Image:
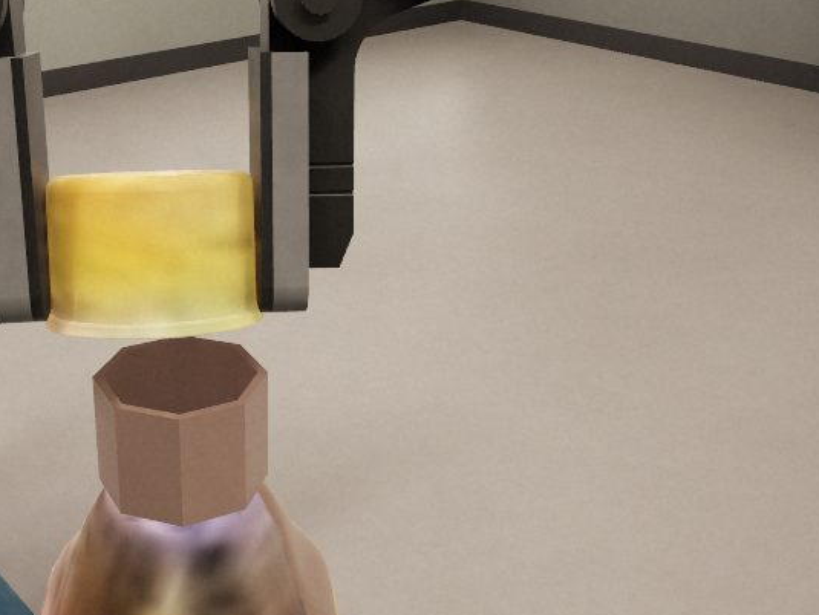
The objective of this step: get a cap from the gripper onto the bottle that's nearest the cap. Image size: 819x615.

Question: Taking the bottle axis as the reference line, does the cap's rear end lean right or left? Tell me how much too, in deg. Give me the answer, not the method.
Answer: left, 0.3 degrees
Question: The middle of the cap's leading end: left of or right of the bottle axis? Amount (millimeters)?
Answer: left, 3.5 mm
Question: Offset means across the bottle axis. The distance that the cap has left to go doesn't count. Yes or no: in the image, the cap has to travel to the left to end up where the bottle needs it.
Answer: No
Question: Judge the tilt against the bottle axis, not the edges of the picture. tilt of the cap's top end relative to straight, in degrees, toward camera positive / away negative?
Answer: -17.1°
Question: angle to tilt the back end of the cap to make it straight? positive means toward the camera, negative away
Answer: +17.1°
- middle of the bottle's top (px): [180, 374]
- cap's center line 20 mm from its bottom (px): [149, 188]
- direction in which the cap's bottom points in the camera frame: [0.03, 0.99, 0.10]
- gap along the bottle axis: 9.2 mm
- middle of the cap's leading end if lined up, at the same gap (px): [179, 320]
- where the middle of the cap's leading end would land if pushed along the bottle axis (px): [157, 375]
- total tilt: 17.1 degrees
